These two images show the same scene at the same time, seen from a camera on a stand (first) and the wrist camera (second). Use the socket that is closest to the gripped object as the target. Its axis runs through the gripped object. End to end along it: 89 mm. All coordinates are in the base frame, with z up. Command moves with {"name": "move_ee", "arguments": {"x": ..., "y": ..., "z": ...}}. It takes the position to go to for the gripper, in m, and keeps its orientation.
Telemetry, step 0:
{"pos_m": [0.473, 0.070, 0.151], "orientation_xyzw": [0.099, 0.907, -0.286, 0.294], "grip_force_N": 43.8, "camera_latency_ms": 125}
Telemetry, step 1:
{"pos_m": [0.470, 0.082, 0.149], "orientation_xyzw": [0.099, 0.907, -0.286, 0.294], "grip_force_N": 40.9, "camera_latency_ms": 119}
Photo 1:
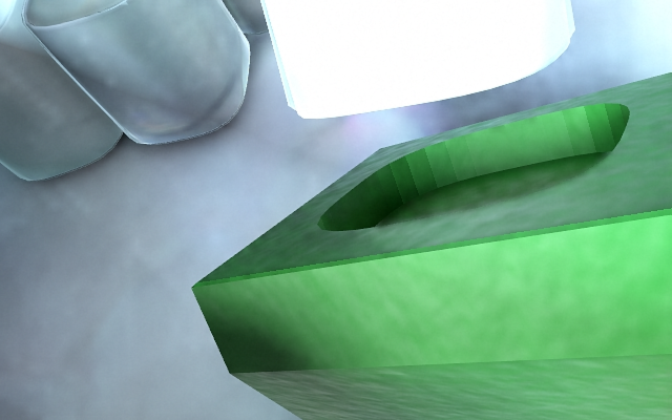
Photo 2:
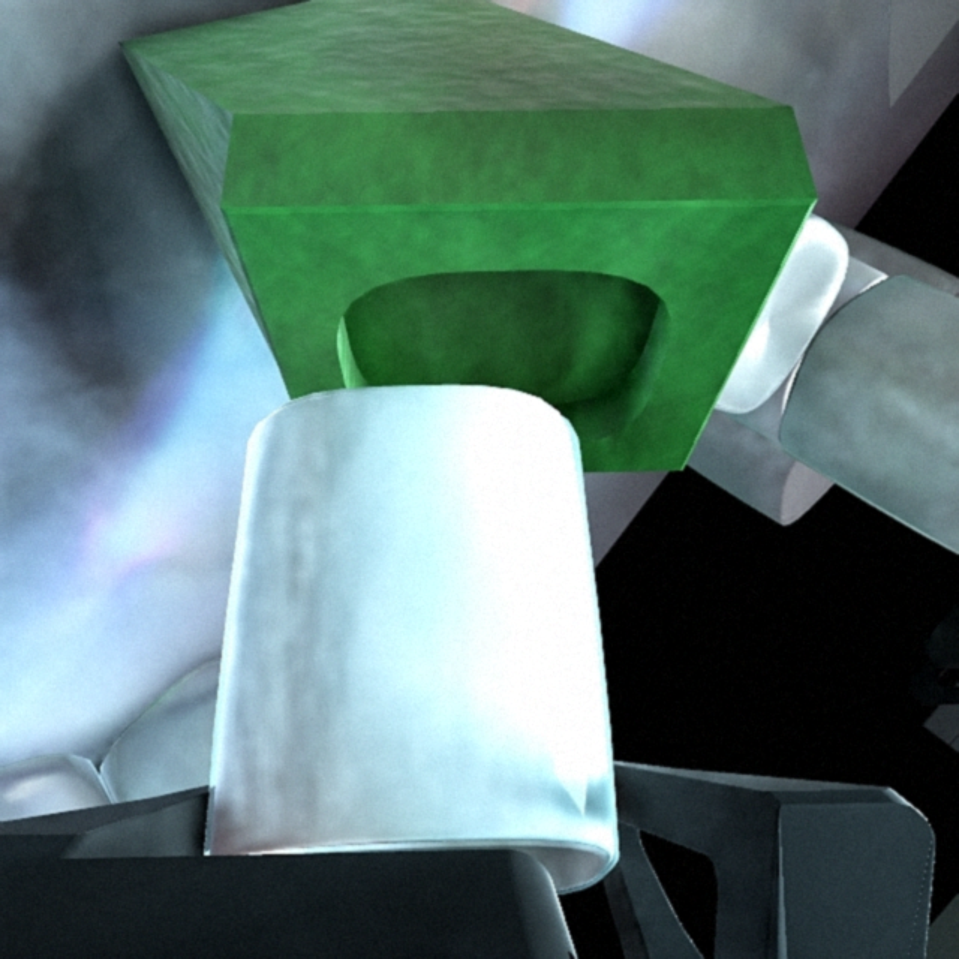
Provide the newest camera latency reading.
119 ms

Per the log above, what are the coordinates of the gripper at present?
[0.470, 0.082, 0.149]

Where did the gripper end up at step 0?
[0.473, 0.070, 0.151]
